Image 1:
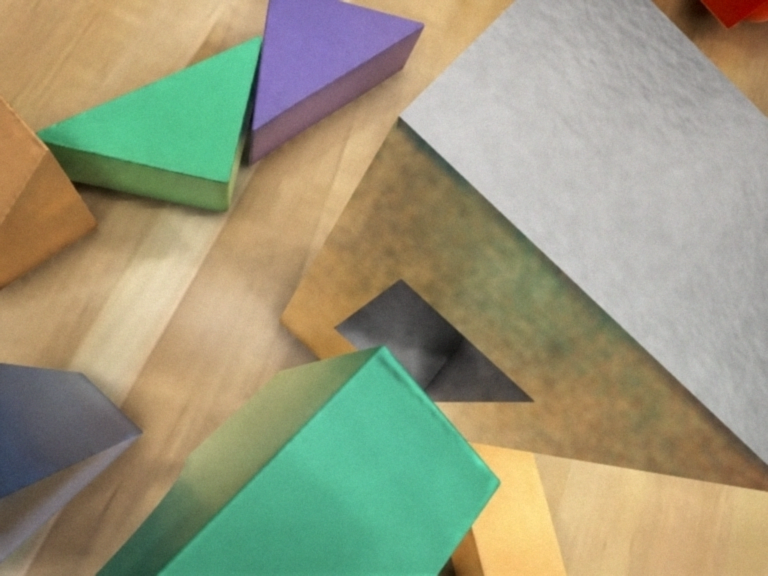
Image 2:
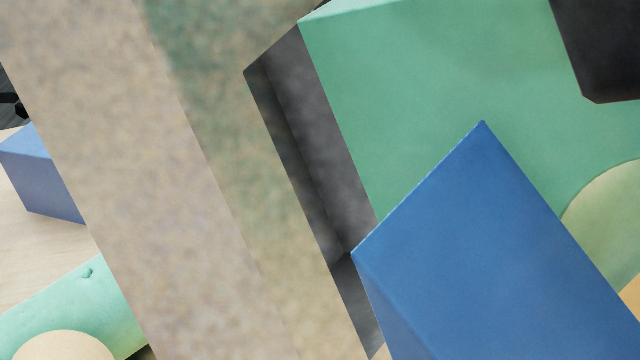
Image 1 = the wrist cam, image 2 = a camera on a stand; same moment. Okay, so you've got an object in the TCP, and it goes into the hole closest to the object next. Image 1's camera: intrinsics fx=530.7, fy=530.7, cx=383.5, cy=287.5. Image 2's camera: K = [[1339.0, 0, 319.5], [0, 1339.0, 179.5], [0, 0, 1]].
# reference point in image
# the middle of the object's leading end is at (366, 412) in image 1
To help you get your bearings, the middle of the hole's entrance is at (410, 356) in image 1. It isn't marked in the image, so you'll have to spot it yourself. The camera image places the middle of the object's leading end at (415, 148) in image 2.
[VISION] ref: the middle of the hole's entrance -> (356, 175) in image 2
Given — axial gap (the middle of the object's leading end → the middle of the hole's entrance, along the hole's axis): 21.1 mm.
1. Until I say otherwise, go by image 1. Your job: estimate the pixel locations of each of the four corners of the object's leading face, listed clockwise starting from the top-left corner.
(280, 369), (386, 341), (503, 481), (355, 454)
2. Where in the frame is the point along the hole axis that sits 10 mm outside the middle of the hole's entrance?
(388, 383)
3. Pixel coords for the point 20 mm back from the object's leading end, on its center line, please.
(310, 473)
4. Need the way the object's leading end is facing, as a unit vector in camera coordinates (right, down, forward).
[0.64, -0.61, 0.46]
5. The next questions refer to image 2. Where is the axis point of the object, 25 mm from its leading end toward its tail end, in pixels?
(502, 141)
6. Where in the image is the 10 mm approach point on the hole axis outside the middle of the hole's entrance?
(391, 175)
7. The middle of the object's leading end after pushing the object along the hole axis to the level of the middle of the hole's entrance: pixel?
(340, 147)
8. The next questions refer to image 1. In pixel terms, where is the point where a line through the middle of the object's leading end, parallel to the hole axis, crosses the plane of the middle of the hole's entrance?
(416, 350)
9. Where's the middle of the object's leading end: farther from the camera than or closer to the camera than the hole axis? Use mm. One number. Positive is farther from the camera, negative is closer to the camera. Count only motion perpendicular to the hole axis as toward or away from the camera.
-8
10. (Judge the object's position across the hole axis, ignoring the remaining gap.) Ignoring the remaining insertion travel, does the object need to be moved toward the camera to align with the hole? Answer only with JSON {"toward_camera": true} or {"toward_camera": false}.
{"toward_camera": false}
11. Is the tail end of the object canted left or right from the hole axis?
Left
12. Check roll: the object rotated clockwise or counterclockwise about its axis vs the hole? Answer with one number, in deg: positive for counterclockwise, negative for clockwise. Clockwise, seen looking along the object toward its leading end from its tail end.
-7
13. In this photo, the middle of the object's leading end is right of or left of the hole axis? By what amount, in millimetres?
0 mm
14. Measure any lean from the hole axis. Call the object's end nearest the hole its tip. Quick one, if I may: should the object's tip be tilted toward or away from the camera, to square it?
Toward
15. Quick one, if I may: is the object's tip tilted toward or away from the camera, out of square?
Away
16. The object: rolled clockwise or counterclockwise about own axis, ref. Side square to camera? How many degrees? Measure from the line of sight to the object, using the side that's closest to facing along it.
17° clockwise
